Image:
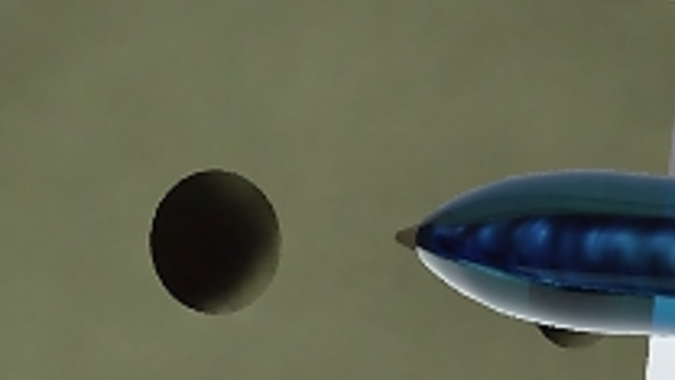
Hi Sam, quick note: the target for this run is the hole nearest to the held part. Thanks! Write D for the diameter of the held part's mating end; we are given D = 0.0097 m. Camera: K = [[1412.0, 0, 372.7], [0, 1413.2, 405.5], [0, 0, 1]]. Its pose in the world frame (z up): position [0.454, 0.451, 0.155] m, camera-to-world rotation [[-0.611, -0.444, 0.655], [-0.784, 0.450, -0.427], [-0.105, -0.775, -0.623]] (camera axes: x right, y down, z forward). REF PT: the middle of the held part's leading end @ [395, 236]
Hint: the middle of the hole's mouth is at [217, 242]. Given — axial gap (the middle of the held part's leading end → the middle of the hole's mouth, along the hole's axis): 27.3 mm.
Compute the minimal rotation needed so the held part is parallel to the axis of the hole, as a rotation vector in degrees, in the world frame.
[0, 3, 0]
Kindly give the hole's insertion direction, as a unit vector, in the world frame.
[0.92, 0.00, -0.40]
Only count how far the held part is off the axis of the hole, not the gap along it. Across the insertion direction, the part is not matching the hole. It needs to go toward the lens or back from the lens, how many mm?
Toward the lens, 1.5 mm.
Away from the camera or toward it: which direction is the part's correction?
Toward the camera.
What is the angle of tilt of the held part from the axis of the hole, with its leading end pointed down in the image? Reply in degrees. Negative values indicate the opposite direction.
-3
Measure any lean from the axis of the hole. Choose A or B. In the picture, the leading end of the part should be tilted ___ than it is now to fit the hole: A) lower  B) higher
A
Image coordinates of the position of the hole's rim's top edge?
[216, 169]
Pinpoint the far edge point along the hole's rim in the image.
[281, 242]
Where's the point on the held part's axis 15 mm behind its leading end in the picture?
[526, 246]
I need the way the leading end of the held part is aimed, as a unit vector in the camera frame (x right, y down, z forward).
[-0.54, -0.14, 0.83]
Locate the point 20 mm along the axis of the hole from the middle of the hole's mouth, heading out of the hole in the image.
[328, 243]
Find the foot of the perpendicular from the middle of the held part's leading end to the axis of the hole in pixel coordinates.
[378, 243]
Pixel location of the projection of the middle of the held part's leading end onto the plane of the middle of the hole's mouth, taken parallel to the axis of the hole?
[233, 237]
